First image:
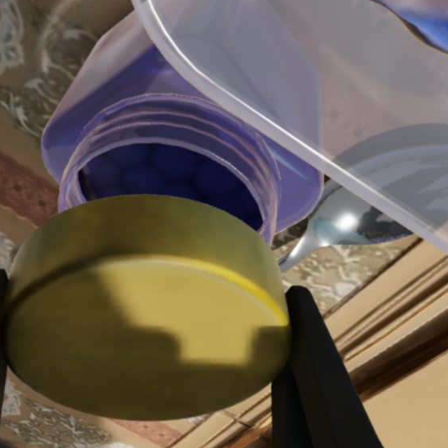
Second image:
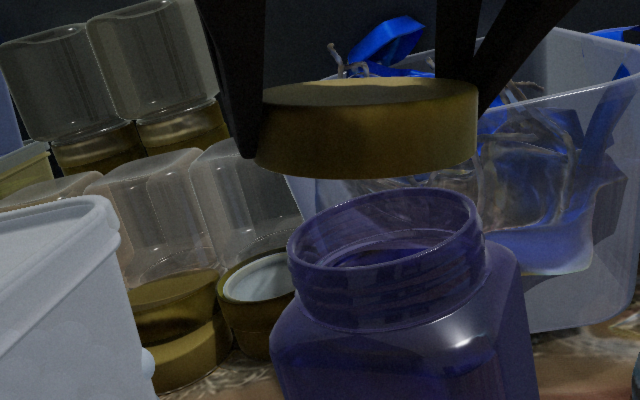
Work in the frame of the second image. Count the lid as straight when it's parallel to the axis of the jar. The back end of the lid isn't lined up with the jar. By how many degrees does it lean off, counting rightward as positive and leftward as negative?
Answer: +11.3°
